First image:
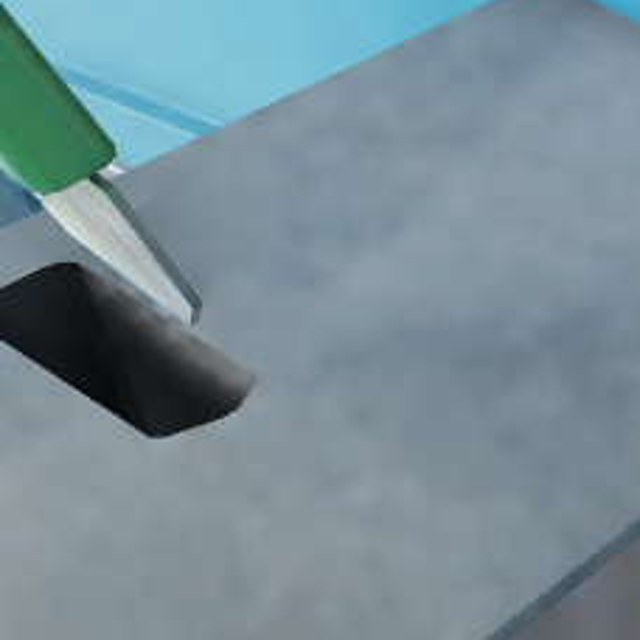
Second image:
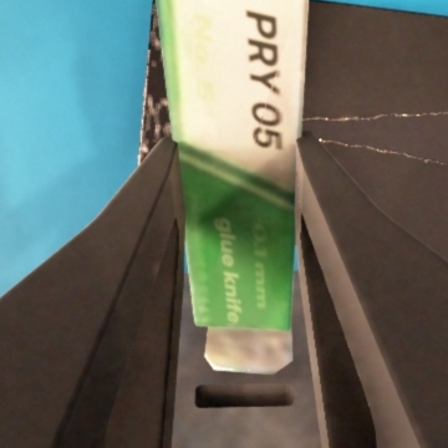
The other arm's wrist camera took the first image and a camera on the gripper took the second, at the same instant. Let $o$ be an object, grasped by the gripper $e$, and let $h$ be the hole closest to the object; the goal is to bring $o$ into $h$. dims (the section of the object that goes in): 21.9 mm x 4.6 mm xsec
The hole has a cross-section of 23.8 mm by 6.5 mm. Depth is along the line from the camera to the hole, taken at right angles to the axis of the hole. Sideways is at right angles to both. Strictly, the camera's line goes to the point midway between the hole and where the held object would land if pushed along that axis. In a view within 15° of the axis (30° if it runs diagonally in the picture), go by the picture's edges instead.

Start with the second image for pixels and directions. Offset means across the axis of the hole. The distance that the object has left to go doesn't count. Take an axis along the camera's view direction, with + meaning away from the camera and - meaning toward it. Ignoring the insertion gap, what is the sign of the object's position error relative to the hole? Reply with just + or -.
+

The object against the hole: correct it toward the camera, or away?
toward the camera

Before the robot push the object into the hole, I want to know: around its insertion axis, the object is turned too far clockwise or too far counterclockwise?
Too far clockwise

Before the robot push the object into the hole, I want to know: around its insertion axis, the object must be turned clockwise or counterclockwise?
Counterclockwise

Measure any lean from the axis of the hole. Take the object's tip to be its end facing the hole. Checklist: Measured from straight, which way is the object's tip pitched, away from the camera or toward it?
The tip is pitched 9° away from the camera.
